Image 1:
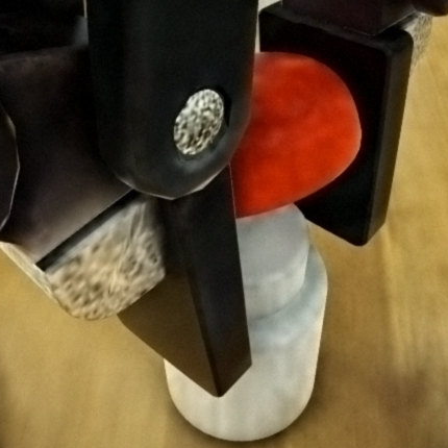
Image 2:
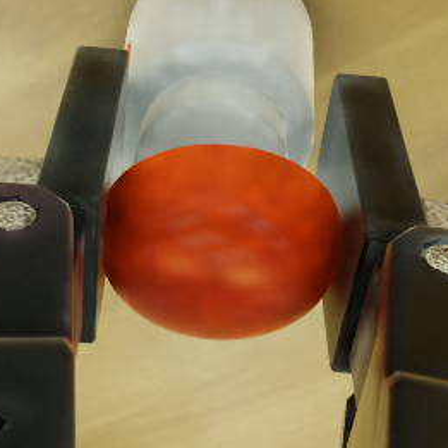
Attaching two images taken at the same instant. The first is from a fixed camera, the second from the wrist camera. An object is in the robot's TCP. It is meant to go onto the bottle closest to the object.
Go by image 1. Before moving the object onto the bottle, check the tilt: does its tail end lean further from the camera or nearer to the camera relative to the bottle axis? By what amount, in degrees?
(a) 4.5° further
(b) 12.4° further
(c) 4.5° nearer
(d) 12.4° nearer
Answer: b
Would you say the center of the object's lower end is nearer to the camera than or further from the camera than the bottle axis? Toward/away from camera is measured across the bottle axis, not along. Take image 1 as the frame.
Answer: Nearer
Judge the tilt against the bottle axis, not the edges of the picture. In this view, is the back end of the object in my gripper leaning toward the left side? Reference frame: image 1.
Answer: Yes
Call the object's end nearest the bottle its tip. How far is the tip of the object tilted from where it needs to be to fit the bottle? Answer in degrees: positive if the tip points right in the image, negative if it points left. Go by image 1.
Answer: +15.8°
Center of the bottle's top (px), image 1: (241, 229)
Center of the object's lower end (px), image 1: (249, 156)
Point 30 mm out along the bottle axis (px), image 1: (245, 61)
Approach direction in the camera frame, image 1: [-0.08, 0.64, 0.76]
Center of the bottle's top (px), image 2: (210, 172)
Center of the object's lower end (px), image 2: (219, 222)
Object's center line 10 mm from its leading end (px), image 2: (216, 289)
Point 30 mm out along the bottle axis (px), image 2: (202, 297)
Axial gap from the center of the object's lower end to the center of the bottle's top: 17.2 mm
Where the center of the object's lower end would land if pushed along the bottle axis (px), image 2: (222, 158)
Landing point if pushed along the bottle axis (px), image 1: (247, 241)
